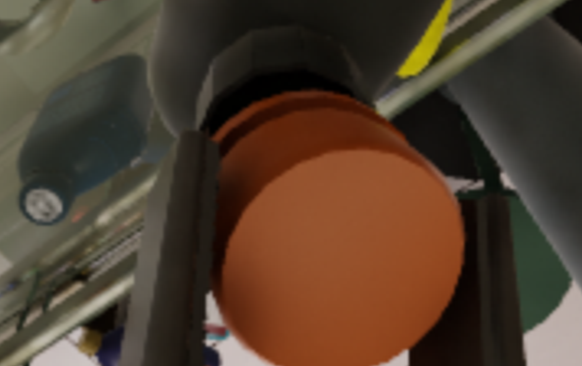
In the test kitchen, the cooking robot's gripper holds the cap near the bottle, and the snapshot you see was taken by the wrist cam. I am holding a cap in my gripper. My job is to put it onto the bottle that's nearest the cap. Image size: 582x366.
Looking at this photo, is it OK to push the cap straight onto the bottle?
No. Swing the cap's back end 11° left and 7° to the far side, pivoting on its leading end. Move the cap 0.11 cm left and 0.34 cm to the near side. Then push it straight on.
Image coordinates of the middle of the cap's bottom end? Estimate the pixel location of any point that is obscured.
(302, 208)
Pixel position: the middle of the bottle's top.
(289, 154)
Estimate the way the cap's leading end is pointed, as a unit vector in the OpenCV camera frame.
[-0.22, -0.40, 0.89]
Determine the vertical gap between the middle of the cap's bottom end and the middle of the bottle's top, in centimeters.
1.73 cm
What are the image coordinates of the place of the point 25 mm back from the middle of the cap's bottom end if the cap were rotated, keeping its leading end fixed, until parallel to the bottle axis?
(314, 282)
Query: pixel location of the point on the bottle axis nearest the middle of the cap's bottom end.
(295, 194)
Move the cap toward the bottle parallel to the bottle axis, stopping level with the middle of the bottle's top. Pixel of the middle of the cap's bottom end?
(296, 168)
